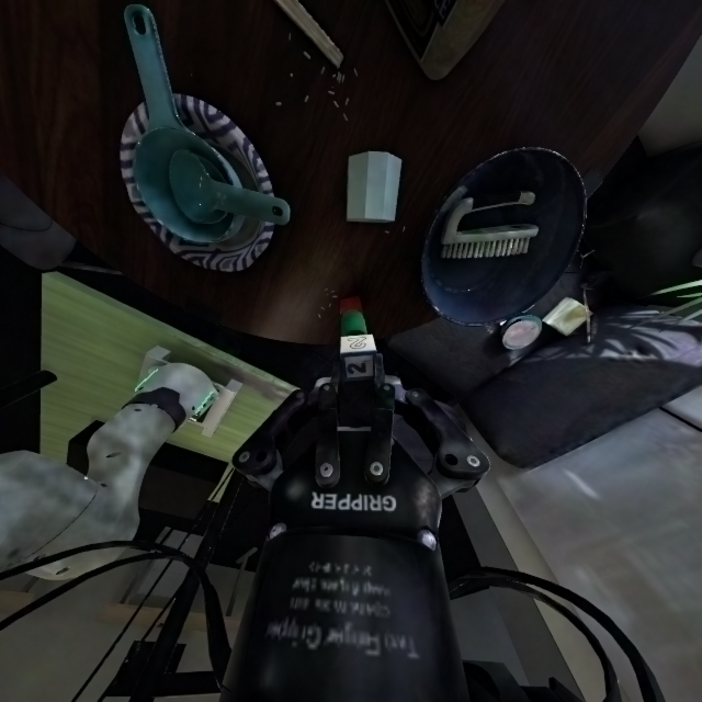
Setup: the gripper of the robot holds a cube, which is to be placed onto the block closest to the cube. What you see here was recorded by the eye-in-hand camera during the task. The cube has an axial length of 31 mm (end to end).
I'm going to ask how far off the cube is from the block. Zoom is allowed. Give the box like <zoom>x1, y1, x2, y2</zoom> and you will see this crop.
<zoom>310, 290, 420, 400</zoom>
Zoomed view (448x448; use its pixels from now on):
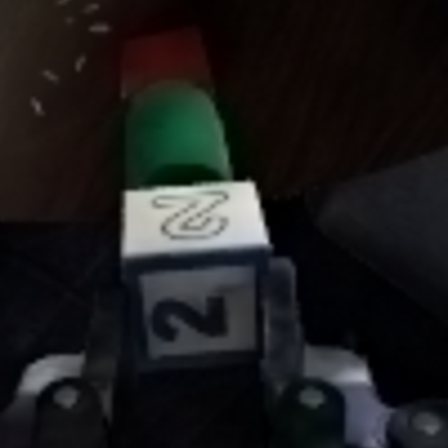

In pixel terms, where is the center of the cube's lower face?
(193, 239)

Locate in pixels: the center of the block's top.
(182, 212)

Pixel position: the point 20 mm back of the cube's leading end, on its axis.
(197, 284)

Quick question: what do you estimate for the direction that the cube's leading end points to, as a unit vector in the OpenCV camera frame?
[-0.02, -0.51, 0.86]

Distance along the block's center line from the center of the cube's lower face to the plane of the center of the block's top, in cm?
Can't tell exactly from this far: about 0 to 1.9 cm. A closer look would settle it.

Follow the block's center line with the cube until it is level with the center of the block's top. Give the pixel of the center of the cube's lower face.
(190, 216)

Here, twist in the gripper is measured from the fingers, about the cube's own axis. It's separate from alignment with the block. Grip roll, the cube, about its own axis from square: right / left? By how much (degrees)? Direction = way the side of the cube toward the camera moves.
1° left

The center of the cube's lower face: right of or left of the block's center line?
Right

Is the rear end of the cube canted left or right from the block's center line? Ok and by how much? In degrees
1° left
